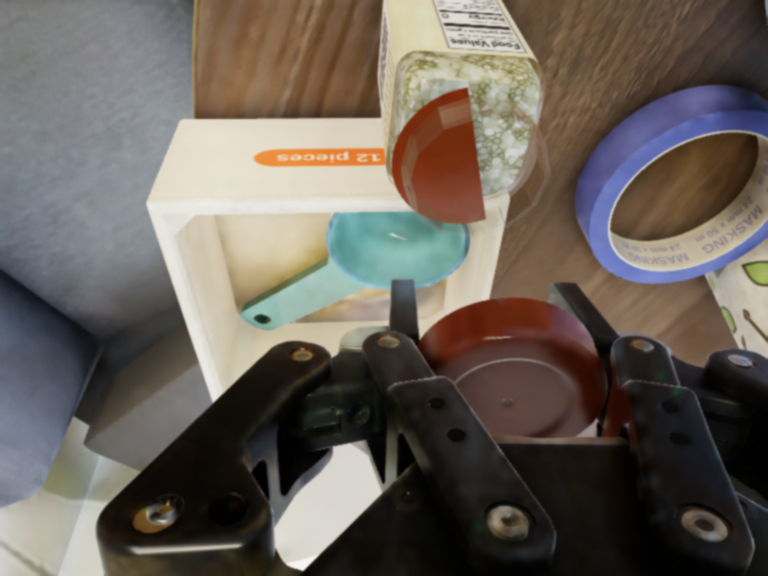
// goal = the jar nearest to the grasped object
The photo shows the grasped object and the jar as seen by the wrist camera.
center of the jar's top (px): (476, 181)
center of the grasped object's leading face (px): (500, 366)
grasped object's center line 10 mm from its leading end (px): (506, 398)
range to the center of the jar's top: 15.6 cm
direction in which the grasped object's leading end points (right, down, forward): [0.01, -0.62, 0.79]

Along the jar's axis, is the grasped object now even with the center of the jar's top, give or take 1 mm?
no
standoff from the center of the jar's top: 42 mm
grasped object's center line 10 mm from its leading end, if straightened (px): (509, 401)

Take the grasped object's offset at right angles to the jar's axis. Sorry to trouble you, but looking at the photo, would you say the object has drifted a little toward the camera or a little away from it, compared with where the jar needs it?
away

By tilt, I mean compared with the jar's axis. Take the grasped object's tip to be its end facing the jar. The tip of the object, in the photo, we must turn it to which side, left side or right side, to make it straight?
left

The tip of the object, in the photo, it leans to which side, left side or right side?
right

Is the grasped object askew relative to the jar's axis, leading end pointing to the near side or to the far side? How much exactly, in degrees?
7.4 deg to the far side

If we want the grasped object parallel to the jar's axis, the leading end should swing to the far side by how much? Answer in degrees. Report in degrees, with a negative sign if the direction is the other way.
-7.4
